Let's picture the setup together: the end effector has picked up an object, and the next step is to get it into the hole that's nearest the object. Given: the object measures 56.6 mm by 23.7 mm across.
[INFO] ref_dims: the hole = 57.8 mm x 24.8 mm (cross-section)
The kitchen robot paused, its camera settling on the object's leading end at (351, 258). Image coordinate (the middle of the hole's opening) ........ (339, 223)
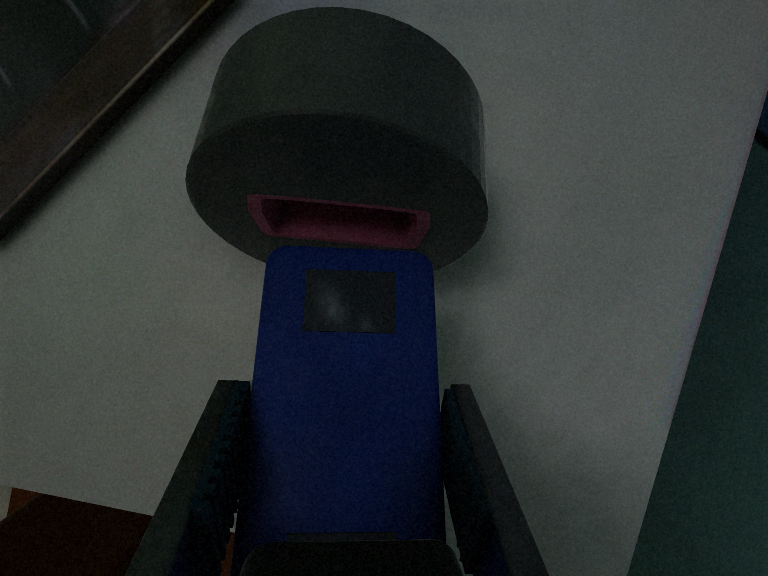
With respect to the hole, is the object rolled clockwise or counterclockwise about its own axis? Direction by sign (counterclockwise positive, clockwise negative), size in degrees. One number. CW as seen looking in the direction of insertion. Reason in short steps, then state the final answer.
Across its leading end, its midline runs from (278, 255) to (421, 261)
Matched to the hole, that would run from (278, 255) to (421, 260)
So it's rolled about 1° clockwise
Final answer: -1
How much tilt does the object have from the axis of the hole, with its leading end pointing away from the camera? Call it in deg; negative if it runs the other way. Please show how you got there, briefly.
If it were straight, the object would be seen about 63° from end-on
It's seen about 64° from end-on
Its rear end leans 64 - 63 = 1° away from the camera, so its leading end points toward the camera
Final answer: -1
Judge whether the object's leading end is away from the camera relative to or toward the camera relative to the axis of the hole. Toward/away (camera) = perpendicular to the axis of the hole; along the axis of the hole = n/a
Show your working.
Leading end at (351, 258), hole at (339, 223)
Gap along the axis ≈ 16.7 mm
Pushed straight in, it lands at (355, 218)
Its miss has a component of 7.3 px toward the camera
Scale that way ≈ 1.43 px/mm
Offset = 7.3 / 1.43 = 5.1 mm
Final answer: toward
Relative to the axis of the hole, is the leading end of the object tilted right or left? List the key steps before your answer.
Leading end at (351, 258)
50 mm back along its center line: (346, 404)
If it were straight, that would be at (335, 402)
The difference has a component of 11.1 px right
At about 3.25 px/mm, that's 11.1 / 3.25 = 3.4 mm
Its rear end leans asin(3.4 / 50) = 4° that way, so its leading end points left
Final answer: left
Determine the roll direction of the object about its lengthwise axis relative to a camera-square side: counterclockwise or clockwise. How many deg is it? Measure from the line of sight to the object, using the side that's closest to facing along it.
clockwise, 1°
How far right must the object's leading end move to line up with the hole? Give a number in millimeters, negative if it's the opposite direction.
-5.5
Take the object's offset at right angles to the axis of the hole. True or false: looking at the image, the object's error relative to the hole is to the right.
True
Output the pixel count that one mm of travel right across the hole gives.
2.7
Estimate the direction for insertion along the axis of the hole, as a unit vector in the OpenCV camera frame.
[0.07, -0.91, 0.40]
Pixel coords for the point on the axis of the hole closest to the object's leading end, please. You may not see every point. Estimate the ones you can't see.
(335, 262)
